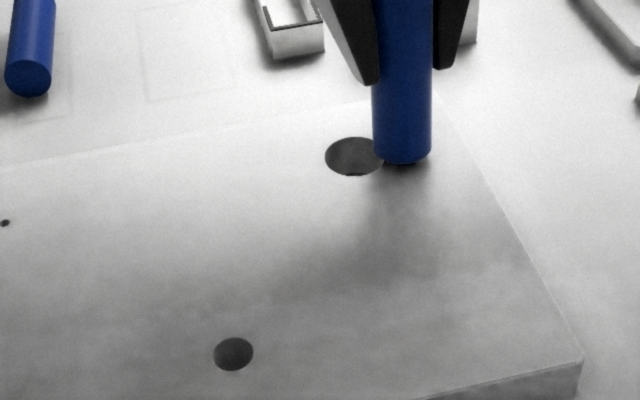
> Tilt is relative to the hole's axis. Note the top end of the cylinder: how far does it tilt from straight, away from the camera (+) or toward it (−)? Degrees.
4.4°
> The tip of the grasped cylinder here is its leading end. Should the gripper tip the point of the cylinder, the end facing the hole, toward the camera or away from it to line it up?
Away from it
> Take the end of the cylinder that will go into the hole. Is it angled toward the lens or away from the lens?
Toward the lens
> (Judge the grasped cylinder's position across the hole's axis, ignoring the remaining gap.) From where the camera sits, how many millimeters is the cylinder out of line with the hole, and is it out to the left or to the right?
13.2 mm, to the right
